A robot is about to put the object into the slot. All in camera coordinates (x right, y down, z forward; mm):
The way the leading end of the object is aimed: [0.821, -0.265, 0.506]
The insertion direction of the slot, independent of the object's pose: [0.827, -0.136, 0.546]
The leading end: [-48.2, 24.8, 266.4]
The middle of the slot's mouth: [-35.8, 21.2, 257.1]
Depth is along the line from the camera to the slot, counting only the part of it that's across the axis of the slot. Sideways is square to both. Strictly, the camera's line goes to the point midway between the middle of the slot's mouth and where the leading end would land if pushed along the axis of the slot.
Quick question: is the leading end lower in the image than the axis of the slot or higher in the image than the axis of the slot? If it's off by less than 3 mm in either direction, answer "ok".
ok
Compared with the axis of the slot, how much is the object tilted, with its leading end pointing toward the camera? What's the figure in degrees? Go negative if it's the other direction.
3
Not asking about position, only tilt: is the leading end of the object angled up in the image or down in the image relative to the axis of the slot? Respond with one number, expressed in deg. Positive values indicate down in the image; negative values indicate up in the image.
-7
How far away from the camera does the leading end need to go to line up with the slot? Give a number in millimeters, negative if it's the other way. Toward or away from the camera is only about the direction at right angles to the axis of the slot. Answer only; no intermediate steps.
-14.9
